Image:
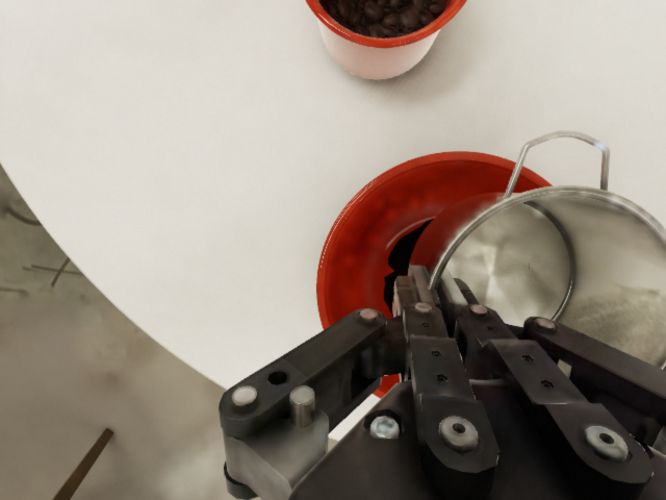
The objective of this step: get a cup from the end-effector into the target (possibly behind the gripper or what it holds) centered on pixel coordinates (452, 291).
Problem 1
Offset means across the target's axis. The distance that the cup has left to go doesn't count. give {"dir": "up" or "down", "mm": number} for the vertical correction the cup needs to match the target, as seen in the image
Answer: {"dir": "down", "mm": 13}
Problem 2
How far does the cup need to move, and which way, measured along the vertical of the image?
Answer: 13 mm toward the bottom
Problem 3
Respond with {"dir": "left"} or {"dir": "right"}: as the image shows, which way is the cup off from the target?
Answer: {"dir": "right"}
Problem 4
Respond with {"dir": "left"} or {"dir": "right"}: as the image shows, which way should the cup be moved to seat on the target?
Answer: {"dir": "left"}
